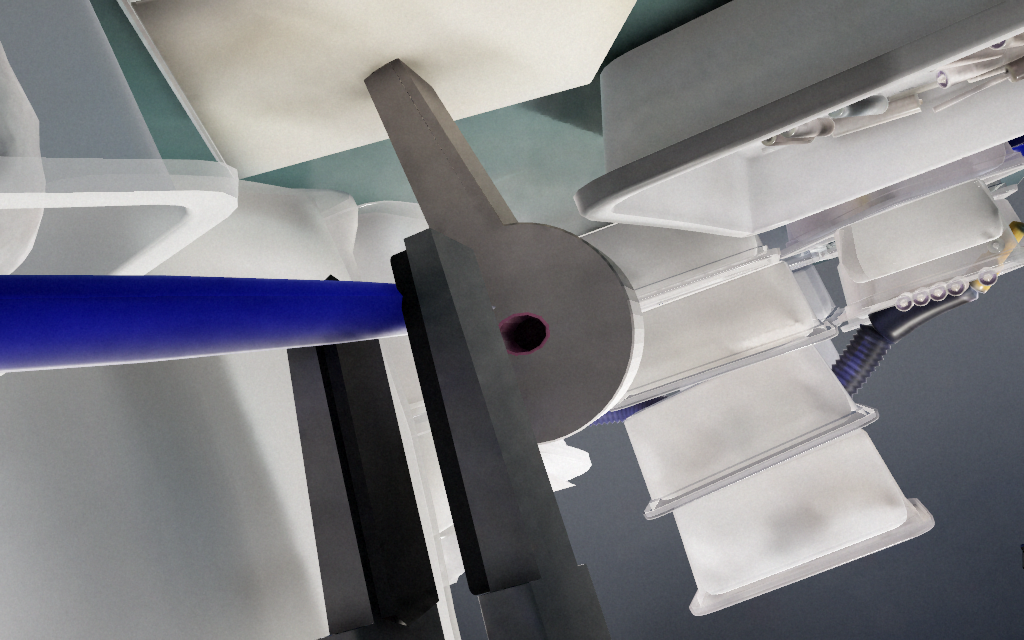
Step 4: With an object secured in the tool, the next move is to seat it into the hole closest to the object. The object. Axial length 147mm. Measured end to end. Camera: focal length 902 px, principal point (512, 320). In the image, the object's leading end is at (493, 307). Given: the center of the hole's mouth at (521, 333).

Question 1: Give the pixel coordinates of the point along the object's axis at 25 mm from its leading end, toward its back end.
(437, 309)
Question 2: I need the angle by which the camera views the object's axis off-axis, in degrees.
21
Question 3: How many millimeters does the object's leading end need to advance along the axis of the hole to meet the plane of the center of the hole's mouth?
Hard to tell from nearly end-on: roughly 14 to 34 mm. A side view would settle it.
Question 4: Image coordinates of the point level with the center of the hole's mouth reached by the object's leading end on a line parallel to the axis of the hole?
(522, 310)
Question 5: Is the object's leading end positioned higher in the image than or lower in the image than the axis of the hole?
Higher
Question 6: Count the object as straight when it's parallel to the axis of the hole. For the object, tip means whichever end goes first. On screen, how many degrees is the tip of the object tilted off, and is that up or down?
2°, up
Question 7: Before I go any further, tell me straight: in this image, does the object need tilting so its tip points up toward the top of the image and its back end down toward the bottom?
No
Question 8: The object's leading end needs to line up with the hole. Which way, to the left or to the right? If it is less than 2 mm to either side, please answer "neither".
neither
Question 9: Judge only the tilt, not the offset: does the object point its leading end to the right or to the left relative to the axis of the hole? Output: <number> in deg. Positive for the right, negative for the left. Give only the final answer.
6
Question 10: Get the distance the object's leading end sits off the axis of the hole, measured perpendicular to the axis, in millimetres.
4.9
